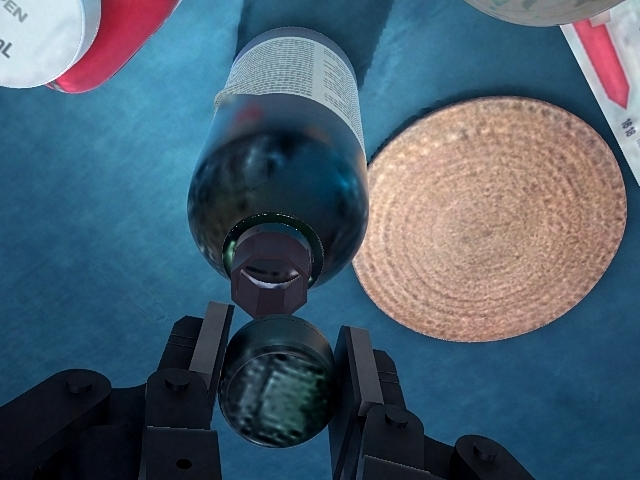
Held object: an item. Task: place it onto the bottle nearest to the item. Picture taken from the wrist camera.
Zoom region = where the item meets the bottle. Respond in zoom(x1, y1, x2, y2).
zoom(150, 220, 410, 480)
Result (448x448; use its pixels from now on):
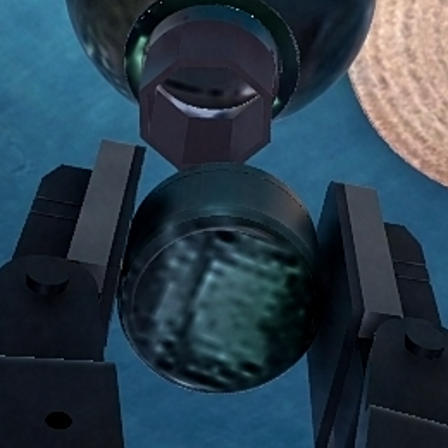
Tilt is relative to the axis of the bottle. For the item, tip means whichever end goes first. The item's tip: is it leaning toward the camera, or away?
away
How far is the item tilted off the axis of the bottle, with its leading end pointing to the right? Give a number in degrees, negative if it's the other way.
-1.0
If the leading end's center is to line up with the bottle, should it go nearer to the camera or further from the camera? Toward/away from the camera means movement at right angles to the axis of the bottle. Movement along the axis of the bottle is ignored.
Nearer
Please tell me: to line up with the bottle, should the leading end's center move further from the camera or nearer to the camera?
Nearer
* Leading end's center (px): (222, 249)
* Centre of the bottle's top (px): (205, 117)
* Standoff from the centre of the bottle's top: 28 mm
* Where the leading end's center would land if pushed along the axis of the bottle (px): (231, 147)
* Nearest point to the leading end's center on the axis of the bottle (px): (193, 216)
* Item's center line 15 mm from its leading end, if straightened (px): (216, 316)
